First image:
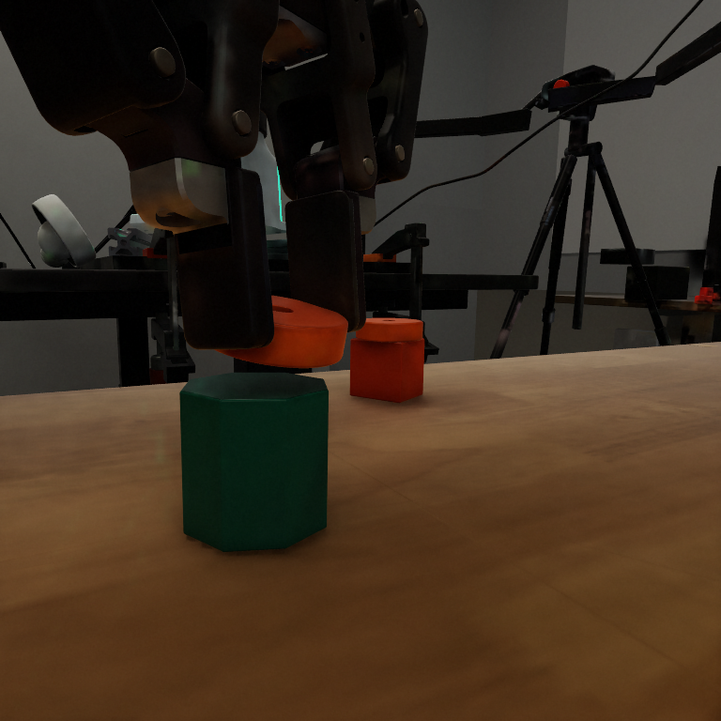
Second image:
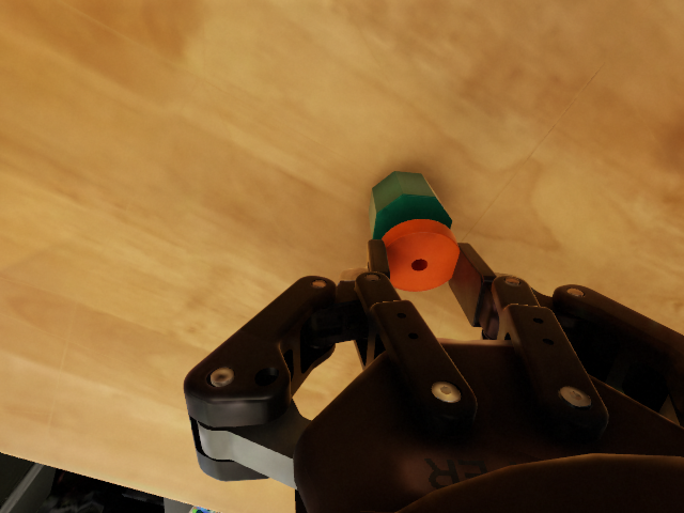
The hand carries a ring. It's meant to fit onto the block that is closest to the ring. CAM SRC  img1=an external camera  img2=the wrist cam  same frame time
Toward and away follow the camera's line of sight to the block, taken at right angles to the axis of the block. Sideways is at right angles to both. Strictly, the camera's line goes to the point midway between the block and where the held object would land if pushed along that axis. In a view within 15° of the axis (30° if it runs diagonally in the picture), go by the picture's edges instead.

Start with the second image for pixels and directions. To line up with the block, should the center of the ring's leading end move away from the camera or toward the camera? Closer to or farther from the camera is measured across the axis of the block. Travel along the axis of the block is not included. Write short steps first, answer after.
The second image: leading end at (416, 250), block at (411, 231)
The first image: leading end at (272, 345), block at (256, 384)
Let g be the gap along the axis, d the offset away from the second image's camera, and s the offset to the right in the second image
s ≈ -0.7 mm
In the second image it looks 9.0 mm out along the axis: 0.46 g + 0.89 d = 9.0
In the first image it looks 9.8 mm out along the axis: 0.98 g - 0.06 d + 0.18 s = 9.8
Solving: g = 10.4 mm, d = 4.7 mm
Answer: Toward
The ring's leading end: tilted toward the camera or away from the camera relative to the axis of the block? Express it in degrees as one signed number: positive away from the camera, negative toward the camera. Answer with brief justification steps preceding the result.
Leading end at (416, 250)
10 mm back along its center line: (419, 264)
If it were straight, that would be at (420, 260)
The difference has a component of 3.4 px away from the camera
At about 1.89 px/mm, that's 3.4 / 1.89 = 1.8 mm
Its back end leans asin(1.8 / 10) = 10° that way, so its leading end points toward the camera
Answer: -10
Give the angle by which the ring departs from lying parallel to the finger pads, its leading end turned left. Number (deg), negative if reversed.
0
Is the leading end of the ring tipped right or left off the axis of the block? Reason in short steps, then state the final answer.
Leading end at (416, 250)
10 mm back along its center line: (419, 264)
If it were straight, that would be at (420, 260)
The difference has a component of 2.0 px left
At about 2.27 px/mm, that's 2.0 / 2.27 = 0.9 mm
Its back end leans asin(0.9 / 10) = 5° that way, so its leading end points right
Answer: Right
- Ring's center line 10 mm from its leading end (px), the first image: (278, 308)
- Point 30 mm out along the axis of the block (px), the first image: (255, 269)
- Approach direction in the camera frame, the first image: [-0.02, 0.99, 0.15]
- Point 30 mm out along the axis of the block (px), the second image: (422, 263)
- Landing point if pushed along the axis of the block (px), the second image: (412, 240)
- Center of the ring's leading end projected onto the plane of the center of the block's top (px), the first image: (272, 385)
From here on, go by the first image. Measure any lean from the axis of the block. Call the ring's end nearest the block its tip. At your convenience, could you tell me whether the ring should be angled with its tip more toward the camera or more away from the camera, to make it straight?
Toward
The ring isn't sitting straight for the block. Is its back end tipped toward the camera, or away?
Toward
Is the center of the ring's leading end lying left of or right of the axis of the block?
Right
